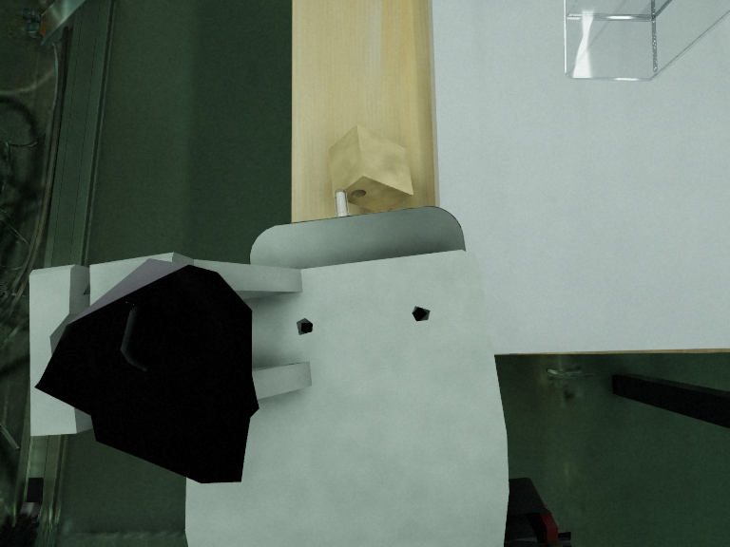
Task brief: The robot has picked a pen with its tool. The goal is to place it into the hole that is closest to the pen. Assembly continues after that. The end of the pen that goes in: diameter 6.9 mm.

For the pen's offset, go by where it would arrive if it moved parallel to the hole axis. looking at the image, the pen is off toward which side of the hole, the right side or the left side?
the left side
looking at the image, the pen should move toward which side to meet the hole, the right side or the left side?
the right side
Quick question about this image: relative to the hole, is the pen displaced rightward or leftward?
It's displaced leftward.
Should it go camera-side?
No.
